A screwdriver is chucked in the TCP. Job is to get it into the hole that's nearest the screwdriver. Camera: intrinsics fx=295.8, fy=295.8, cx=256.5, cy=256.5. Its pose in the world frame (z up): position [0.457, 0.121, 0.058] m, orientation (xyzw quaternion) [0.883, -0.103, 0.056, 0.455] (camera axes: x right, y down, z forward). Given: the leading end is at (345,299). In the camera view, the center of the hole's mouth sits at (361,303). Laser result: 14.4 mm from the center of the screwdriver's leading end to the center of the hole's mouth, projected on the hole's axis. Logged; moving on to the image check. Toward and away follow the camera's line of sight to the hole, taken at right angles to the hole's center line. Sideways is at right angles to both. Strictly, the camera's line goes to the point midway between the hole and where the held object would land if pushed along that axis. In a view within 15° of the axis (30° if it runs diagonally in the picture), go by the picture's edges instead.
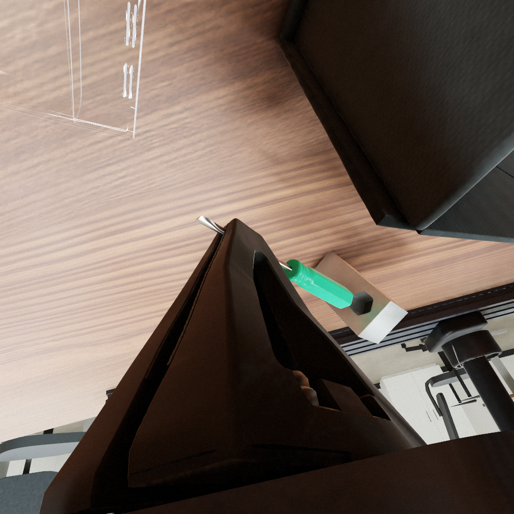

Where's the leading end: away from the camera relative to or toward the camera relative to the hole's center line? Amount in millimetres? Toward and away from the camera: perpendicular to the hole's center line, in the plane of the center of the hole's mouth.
2 mm away
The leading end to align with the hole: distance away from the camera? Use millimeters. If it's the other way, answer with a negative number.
-2
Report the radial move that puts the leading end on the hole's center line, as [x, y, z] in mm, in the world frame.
[2.4, 1.6, 0.0]
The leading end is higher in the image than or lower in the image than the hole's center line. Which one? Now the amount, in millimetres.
2 mm lower
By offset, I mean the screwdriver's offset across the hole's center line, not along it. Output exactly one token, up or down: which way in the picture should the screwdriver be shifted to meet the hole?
up
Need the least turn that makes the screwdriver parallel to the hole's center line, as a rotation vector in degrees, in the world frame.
[0, 0, 0]
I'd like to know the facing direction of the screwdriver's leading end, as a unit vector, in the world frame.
[0.56, -0.83, 0.01]
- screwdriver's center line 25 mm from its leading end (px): (321,286)
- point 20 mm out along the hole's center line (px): (345,294)
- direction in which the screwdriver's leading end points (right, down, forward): [0.65, 0.35, 0.68]
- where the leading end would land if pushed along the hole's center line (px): (356,305)
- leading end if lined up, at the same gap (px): (349,296)
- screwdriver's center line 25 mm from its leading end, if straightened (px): (321,286)
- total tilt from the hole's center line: 1°
